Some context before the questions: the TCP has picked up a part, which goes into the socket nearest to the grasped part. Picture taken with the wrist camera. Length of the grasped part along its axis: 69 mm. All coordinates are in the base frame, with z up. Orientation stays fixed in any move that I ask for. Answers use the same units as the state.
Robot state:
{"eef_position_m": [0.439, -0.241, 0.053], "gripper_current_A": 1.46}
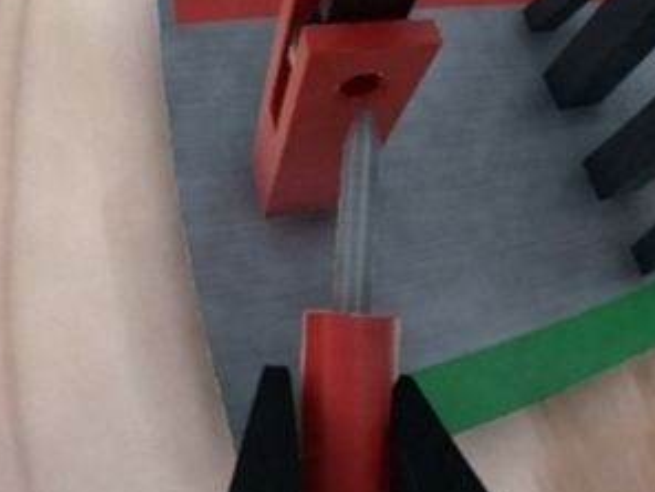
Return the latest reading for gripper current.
1.46 A
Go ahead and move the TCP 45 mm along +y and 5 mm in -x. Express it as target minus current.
[-0.005, 0.045, 0.000]
